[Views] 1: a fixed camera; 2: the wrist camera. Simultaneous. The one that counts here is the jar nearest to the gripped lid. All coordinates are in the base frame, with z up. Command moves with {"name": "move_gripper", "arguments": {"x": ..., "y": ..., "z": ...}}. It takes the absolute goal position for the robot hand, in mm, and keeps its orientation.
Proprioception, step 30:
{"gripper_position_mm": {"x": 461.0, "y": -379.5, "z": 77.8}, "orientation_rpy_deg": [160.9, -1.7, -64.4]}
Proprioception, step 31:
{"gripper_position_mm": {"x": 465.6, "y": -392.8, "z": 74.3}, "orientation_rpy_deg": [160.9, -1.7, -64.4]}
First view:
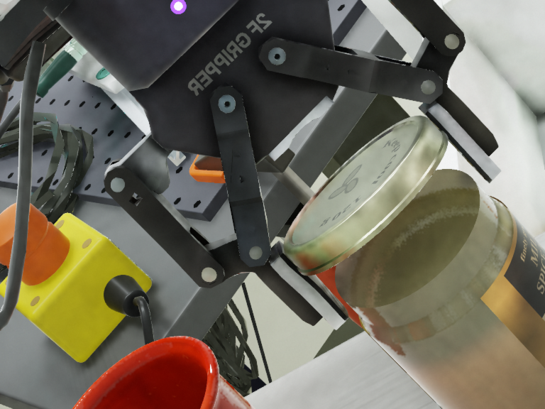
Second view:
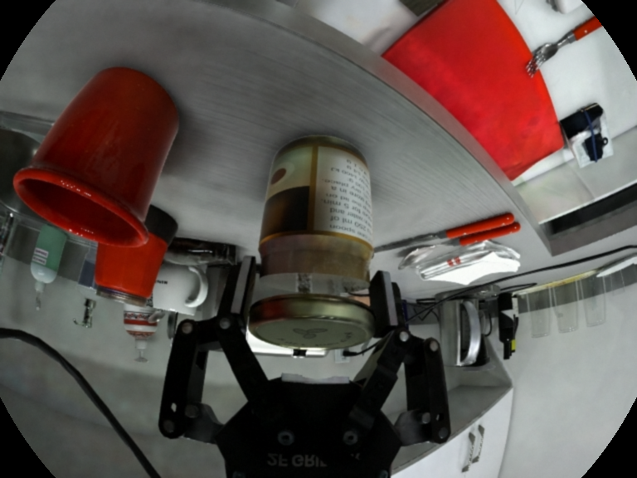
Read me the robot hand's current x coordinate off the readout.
465.6
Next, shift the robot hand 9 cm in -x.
{"name": "move_gripper", "arguments": {"x": 375.6, "y": -392.8, "z": 74.3}}
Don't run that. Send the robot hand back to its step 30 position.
{"name": "move_gripper", "arguments": {"x": 461.0, "y": -379.5, "z": 77.8}}
